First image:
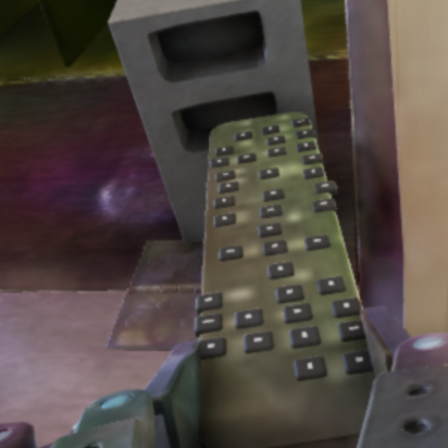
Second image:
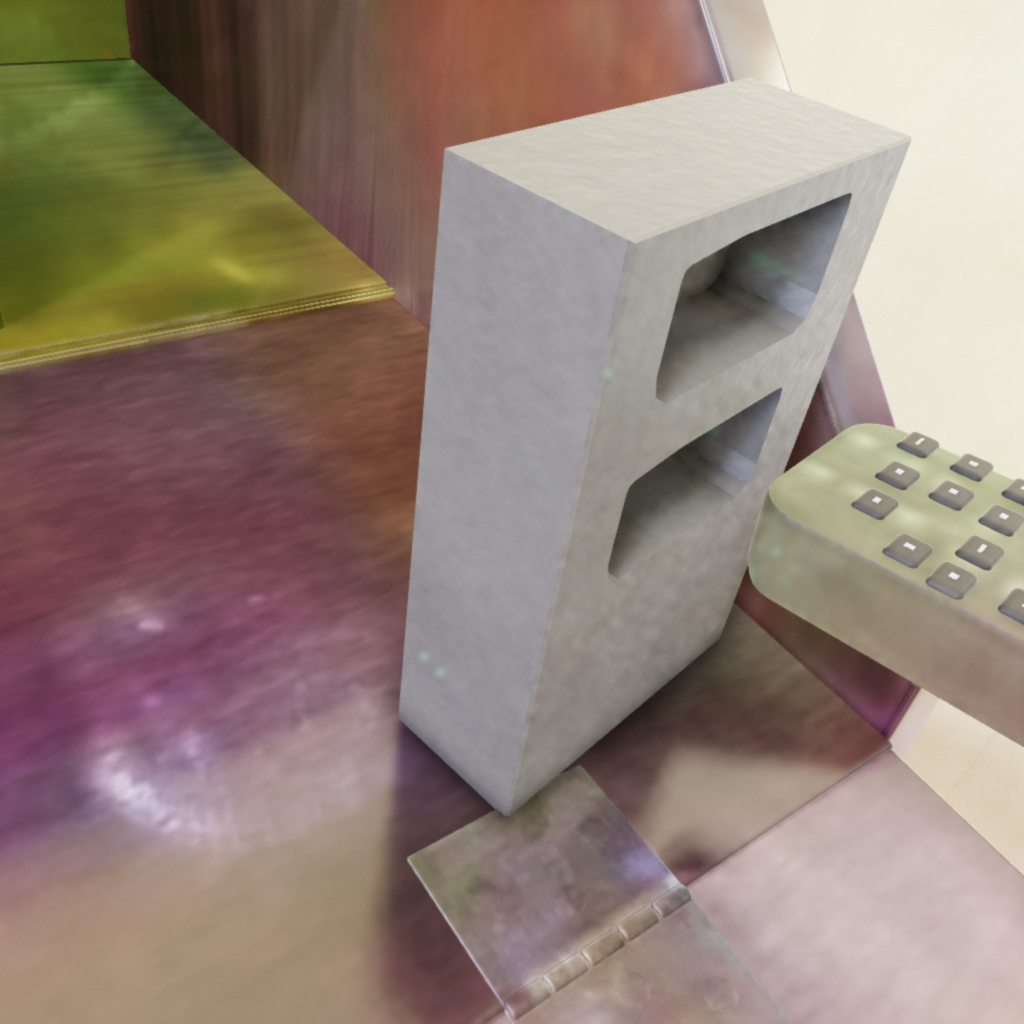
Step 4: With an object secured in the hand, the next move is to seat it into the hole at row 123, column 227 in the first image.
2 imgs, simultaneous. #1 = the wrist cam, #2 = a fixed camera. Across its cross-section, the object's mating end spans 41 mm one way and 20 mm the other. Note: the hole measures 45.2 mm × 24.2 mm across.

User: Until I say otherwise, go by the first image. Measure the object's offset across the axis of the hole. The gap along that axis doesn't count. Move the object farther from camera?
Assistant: Yes

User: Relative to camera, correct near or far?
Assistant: Far

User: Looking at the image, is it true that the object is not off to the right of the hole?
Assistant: No

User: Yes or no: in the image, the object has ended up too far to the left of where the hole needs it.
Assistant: No

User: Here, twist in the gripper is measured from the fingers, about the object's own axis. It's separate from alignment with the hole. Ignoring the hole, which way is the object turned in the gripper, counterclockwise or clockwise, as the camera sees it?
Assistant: It's turned clockwise in the gripper.

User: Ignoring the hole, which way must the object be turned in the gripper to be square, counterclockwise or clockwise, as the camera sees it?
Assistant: It must be turned counterclockwise in the gripper.

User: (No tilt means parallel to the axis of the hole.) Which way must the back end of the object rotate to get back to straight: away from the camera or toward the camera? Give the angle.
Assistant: Away from the camera, 4.3°
